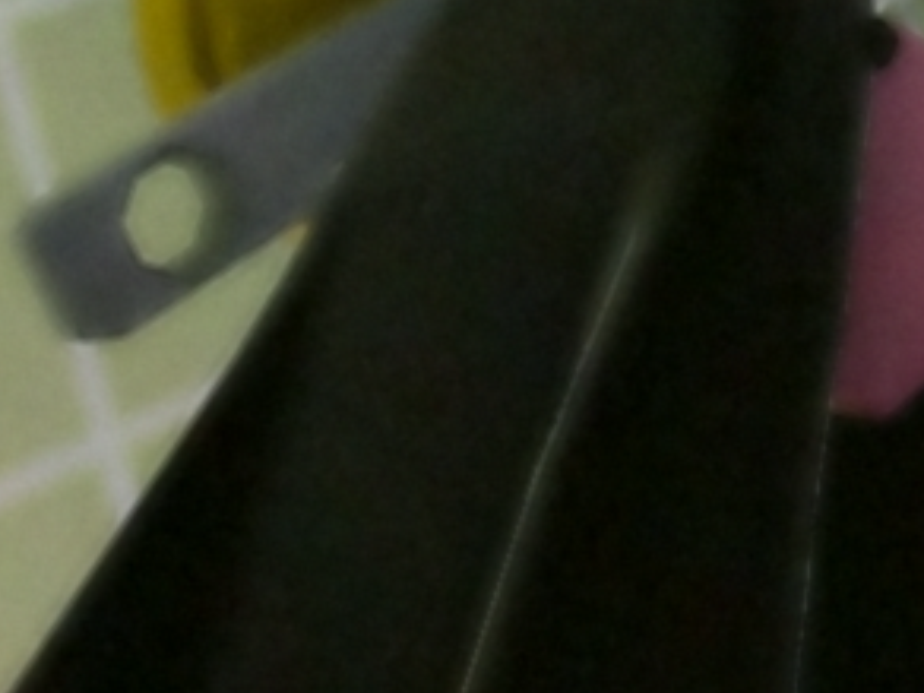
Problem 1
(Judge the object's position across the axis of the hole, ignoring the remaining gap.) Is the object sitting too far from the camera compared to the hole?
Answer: Yes
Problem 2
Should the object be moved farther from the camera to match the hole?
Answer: No
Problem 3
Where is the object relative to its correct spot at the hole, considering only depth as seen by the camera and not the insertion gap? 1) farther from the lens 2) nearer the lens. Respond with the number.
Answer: 1
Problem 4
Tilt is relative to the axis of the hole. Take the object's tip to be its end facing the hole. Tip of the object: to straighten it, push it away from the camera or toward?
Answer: Away
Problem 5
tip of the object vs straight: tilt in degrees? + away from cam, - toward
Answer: -7°
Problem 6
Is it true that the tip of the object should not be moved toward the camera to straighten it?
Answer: Yes
